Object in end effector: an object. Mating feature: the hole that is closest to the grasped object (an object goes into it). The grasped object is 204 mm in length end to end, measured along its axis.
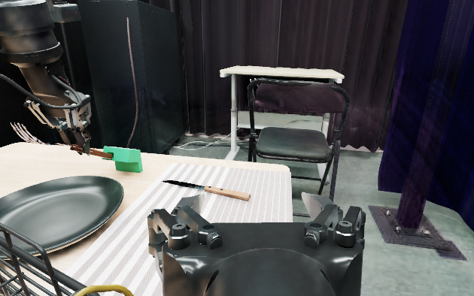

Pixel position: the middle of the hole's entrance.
[109, 154]

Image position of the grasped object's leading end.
[108, 156]

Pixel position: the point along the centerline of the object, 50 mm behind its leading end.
[92, 152]

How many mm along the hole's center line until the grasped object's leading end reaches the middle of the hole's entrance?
Hard to tell from this far: probably 0 to 57 mm. A closer look would settle it.

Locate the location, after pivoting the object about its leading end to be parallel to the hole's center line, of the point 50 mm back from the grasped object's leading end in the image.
[91, 156]

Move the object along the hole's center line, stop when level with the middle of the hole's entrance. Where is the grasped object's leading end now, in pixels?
[109, 156]

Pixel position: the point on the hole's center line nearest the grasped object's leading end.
[109, 154]

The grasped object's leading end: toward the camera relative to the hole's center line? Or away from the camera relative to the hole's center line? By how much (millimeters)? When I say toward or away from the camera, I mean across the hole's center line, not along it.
Hard to tell from this view: probably between 1.0 mm toward and 9.0 mm away. I'd look again from closer, or from another side.

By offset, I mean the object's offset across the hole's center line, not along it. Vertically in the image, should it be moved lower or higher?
Higher

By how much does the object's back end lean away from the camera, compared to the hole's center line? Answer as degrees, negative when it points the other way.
-2

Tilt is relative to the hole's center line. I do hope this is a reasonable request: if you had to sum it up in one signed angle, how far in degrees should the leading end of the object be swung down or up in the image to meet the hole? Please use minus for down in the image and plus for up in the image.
+9°

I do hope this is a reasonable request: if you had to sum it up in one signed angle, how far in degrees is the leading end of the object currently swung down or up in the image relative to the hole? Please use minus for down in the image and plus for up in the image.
-9°
